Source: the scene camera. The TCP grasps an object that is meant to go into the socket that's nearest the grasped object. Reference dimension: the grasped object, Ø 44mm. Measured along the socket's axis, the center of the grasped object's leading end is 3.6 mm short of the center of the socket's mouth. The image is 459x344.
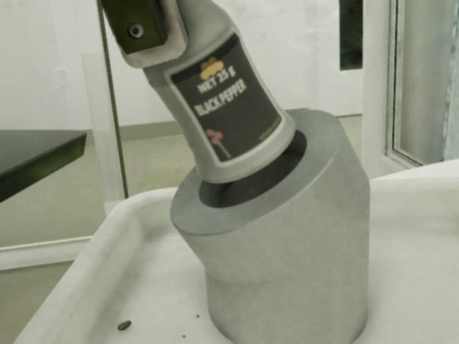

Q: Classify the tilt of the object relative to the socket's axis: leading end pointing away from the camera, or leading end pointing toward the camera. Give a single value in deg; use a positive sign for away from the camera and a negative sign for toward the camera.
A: 2
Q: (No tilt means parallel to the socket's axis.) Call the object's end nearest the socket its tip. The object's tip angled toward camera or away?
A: away
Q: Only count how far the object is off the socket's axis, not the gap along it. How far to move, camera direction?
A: 8.6 mm toward the camera.
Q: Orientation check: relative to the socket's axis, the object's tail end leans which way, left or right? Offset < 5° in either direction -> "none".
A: none
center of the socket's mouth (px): [251, 166]
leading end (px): [246, 148]
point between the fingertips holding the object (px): [174, 36]
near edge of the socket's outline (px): [266, 191]
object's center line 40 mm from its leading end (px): [198, 65]
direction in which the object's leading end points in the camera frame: [0.46, 0.76, 0.46]
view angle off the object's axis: 64°
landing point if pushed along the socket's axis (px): [250, 155]
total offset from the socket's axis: 8.8 mm
